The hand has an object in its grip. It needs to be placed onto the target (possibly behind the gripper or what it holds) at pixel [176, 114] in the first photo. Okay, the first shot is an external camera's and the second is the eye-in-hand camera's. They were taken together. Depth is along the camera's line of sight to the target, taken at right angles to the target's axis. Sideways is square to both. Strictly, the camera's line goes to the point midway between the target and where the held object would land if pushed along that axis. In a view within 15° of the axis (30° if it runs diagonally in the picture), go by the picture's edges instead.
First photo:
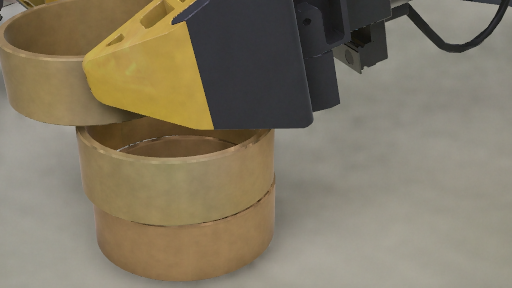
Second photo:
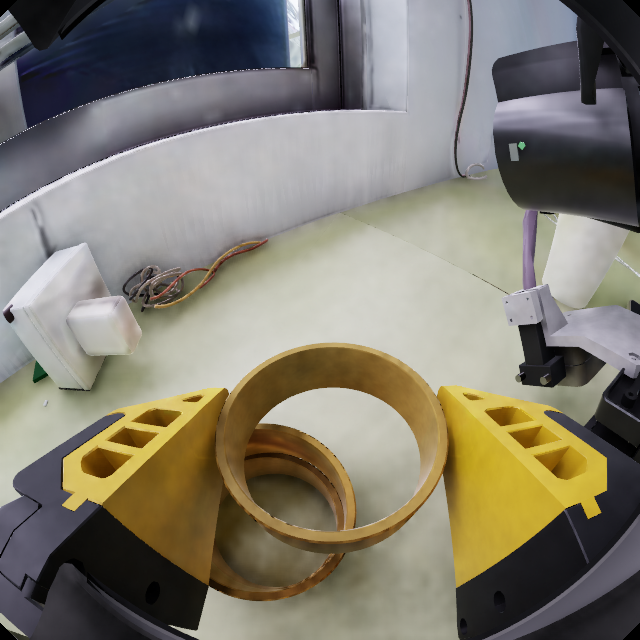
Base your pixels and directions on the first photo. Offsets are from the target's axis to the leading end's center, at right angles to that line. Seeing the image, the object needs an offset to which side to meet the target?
The right
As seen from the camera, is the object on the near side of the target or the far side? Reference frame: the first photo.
far
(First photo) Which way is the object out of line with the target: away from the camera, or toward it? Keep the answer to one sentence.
It is out of line away from the camera.
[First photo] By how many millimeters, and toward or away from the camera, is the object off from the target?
21 mm away from the camera.
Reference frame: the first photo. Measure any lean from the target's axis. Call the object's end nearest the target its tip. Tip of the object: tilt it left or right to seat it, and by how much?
Left by 3°
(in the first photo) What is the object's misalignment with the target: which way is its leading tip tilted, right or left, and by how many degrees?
Right, 3 degrees
